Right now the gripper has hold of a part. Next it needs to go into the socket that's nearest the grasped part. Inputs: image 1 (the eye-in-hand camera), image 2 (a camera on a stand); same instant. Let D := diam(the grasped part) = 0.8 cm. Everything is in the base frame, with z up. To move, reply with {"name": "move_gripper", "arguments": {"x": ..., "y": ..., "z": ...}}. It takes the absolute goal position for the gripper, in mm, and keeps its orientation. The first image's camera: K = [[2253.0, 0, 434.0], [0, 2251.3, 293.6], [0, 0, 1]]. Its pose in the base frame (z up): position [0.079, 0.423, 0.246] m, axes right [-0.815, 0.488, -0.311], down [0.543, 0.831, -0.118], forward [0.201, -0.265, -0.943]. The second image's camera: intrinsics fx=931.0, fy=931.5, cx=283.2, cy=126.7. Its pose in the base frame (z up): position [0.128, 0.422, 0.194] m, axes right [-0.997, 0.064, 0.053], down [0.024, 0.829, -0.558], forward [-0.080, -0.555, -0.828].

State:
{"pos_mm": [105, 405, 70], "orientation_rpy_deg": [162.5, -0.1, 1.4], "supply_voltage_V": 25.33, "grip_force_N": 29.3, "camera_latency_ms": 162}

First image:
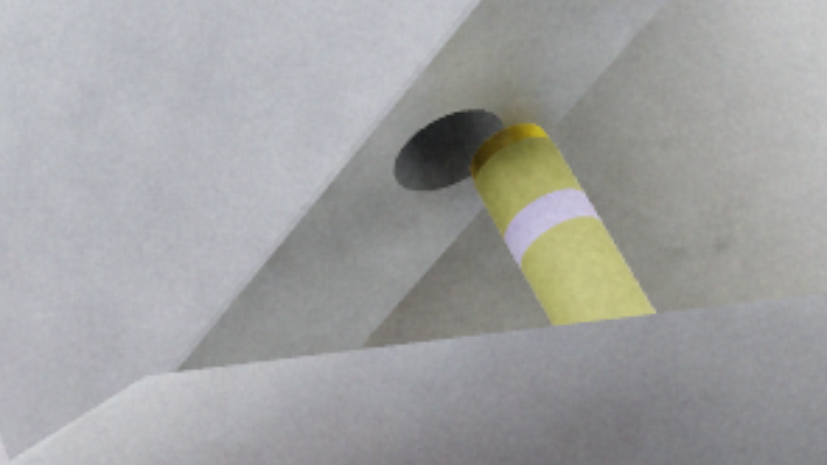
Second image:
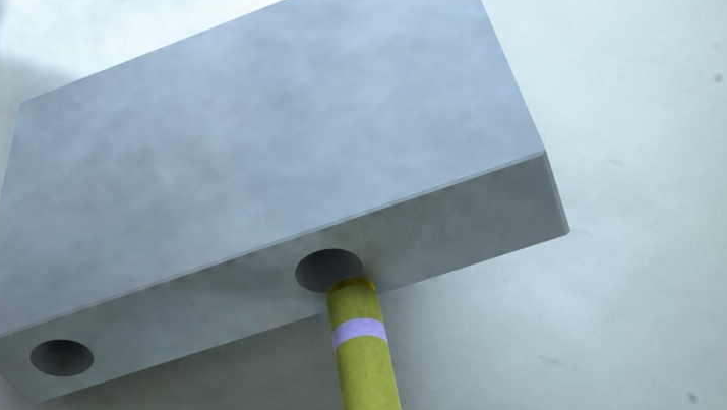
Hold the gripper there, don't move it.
{"name": "move_gripper", "arguments": {"x": 105, "y": 405, "z": 70}}
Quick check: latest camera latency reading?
162 ms
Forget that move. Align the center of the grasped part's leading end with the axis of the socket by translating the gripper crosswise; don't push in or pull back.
{"name": "move_gripper", "arguments": {"x": 109, "y": 404, "z": 74}}
